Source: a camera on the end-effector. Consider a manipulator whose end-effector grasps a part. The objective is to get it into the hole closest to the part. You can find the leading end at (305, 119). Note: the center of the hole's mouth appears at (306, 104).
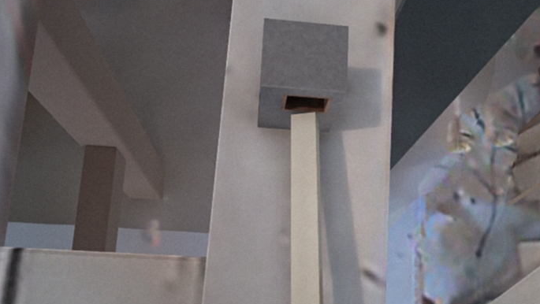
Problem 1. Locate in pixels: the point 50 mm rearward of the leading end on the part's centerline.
(306, 262)

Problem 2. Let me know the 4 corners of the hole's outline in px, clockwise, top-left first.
(287, 95), (328, 98), (323, 112), (284, 109)

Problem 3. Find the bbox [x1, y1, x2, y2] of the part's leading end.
[291, 112, 318, 126]

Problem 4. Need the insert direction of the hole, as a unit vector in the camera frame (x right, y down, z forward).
[0.03, -0.98, 0.21]

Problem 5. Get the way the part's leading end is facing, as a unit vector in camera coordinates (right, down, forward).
[-0.03, -0.90, 0.44]

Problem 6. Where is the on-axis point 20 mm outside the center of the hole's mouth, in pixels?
(303, 164)

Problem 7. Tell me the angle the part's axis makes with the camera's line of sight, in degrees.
56 degrees

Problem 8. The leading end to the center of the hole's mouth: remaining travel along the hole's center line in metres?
0.0033 m

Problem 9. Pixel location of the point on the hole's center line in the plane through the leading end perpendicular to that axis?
(305, 113)

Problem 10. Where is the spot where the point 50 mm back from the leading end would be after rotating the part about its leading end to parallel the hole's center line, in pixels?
(298, 271)

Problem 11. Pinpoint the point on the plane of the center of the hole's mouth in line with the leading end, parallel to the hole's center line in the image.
(305, 109)

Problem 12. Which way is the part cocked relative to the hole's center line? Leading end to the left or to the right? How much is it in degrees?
Left, 3 degrees

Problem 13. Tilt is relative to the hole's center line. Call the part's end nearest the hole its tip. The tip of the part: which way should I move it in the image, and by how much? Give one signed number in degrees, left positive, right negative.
-3°

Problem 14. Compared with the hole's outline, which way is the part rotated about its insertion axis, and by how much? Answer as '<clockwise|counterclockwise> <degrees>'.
counterclockwise 16

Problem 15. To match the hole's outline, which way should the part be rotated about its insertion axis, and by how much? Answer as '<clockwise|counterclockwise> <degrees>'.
clockwise 16

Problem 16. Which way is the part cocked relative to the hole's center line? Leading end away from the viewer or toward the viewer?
Away

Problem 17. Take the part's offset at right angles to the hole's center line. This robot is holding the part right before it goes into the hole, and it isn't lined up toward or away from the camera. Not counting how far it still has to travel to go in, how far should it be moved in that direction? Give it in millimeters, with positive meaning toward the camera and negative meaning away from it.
+5.1 mm

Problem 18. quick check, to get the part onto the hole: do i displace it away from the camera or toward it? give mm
toward the camera, 5.1 mm

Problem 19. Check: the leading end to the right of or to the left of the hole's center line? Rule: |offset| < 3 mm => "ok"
ok

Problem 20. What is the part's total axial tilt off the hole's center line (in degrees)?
14 degrees
